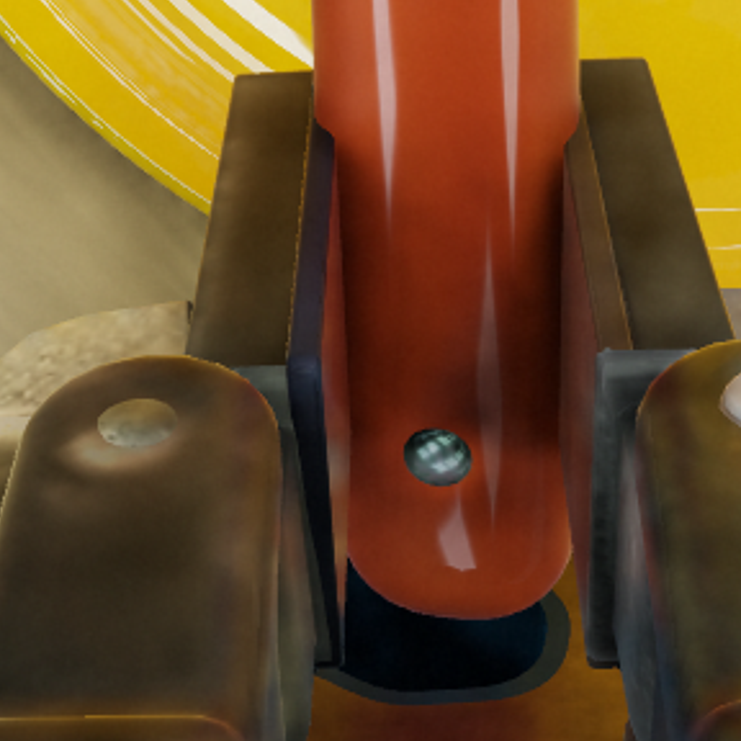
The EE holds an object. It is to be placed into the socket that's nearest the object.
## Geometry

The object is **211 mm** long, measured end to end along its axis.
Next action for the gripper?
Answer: Swing the object's rear end 4° right, pivoting on its leading end. Move the object 3.4 mm left. Then guide it straight in.
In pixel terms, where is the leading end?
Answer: (459, 600)
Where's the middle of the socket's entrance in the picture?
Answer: (413, 616)
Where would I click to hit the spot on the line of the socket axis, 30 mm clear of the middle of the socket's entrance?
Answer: (430, 260)
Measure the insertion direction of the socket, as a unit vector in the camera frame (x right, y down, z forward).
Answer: [-0.01, 0.88, 0.48]
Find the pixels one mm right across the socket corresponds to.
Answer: 13.3
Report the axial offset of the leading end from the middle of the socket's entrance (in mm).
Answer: 1.7 mm
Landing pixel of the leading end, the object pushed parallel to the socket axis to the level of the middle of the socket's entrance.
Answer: (458, 618)
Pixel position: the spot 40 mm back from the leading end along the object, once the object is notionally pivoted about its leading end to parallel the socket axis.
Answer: (492, 96)
